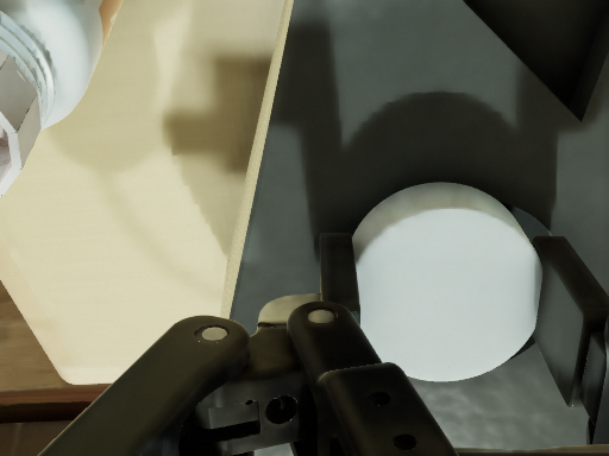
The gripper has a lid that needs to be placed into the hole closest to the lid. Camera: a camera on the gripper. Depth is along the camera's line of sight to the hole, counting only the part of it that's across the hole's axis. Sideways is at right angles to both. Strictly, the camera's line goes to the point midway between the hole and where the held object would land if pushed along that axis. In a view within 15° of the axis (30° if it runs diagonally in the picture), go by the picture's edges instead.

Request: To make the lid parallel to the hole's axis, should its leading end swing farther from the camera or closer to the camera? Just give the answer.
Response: closer

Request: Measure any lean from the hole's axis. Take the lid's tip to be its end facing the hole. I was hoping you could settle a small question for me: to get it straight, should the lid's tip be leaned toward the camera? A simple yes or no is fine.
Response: Yes

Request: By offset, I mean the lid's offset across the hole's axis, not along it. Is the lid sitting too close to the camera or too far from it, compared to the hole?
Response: Too close

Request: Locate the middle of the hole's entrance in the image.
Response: [468, 289]

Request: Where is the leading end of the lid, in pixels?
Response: [435, 267]

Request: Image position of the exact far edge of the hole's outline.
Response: [495, 365]

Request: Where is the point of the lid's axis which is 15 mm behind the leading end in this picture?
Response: [444, 295]

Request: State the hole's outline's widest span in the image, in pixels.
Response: 195 px

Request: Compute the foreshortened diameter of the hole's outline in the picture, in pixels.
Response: 168 px

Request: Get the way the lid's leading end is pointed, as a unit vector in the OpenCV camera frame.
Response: [0.04, -0.36, 0.93]

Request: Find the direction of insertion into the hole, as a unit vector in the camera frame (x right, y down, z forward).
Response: [0.03, -0.39, 0.92]

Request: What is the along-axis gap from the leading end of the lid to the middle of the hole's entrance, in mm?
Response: 1.6 mm

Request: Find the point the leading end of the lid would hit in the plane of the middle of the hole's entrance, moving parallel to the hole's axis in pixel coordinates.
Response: [435, 265]

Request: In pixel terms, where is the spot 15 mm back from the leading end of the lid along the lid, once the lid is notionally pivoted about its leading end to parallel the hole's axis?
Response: [445, 297]
